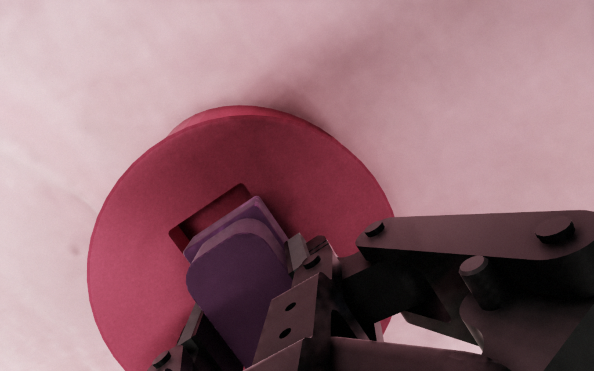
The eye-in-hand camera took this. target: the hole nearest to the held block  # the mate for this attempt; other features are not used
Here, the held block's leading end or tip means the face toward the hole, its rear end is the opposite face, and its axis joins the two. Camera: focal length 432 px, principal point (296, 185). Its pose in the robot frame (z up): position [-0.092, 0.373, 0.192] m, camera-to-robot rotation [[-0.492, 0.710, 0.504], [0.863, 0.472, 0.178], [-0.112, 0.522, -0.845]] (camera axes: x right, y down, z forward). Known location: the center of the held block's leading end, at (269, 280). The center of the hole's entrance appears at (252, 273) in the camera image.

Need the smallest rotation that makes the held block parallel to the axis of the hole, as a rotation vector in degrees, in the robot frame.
[-3, -4, -2]

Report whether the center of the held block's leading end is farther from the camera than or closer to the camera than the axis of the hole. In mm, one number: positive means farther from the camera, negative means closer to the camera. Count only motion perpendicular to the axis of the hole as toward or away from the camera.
+3.2

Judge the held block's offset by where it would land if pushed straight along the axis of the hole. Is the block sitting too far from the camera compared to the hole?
Yes

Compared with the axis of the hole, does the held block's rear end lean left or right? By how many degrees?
Left, 5°

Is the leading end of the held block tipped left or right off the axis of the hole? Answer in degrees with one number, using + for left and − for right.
-5

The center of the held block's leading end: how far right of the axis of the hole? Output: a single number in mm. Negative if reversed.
+6.0

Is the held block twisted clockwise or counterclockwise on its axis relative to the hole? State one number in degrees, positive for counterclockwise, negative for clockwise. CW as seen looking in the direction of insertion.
0

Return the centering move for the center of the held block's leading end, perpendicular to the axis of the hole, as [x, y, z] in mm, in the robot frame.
[1.1, -6.7, 0.6]

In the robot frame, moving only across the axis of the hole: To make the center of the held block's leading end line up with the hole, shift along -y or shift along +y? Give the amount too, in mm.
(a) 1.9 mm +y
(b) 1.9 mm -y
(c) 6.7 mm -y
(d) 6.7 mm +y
c

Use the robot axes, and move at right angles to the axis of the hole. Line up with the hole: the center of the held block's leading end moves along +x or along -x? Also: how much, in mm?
+x, 1.1 mm
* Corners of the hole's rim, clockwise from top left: (166, 232), (241, 181), (332, 311), (262, 360)
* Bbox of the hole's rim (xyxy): [166, 181, 332, 360]
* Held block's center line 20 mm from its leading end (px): (269, 300)
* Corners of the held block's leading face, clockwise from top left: (190, 238), (257, 194), (344, 319), (280, 361)
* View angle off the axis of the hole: 18°
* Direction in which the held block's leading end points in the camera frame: [-0.06, -0.14, 0.99]
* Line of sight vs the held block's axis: 20°
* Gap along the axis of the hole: 2.8 mm
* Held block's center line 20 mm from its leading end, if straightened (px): (273, 298)
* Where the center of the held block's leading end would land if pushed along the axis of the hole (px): (268, 277)
